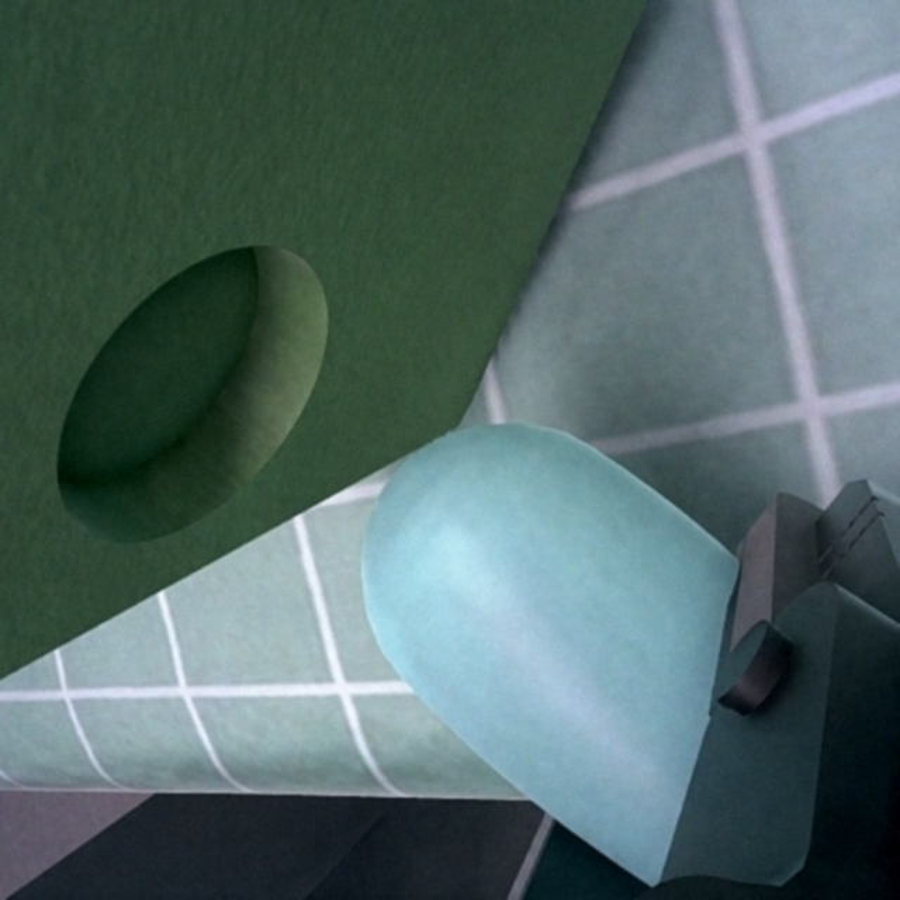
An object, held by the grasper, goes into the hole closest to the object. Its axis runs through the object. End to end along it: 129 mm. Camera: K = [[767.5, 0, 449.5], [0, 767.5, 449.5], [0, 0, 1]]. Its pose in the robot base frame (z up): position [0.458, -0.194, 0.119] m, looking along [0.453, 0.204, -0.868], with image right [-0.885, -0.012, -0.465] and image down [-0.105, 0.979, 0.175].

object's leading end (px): x=400, y=479
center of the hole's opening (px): x=211, y=404
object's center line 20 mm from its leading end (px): x=535, y=594
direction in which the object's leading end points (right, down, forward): [-0.73, -0.59, 0.33]
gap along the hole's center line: 13.0 mm
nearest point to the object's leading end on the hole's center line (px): x=309, y=480
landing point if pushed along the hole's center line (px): x=317, y=417
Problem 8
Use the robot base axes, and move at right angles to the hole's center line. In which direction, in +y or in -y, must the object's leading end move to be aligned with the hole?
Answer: -y
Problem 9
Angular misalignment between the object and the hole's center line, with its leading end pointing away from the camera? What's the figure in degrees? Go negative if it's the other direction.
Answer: +1
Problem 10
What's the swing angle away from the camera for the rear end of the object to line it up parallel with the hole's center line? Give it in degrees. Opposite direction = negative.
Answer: +1
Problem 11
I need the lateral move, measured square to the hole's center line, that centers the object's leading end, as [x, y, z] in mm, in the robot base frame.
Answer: [-2.2, -4.2, 19.2]
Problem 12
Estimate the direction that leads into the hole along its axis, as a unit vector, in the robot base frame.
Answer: [0.88, -0.47, 0.00]
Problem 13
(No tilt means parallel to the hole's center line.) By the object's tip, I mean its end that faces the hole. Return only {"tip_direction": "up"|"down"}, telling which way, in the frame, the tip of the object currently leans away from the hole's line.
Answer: {"tip_direction": "up"}
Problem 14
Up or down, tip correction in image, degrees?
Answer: Down 4°
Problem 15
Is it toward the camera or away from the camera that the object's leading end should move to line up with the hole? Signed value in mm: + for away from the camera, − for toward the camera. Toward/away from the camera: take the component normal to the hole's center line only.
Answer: -19.0
